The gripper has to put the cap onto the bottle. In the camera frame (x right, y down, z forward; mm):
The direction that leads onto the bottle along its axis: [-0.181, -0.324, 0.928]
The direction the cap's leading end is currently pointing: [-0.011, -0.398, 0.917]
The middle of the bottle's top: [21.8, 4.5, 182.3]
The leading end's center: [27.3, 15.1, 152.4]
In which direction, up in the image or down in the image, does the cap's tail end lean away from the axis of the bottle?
down
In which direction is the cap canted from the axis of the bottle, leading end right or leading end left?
right
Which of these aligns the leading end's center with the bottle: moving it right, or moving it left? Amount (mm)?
0.3 mm right
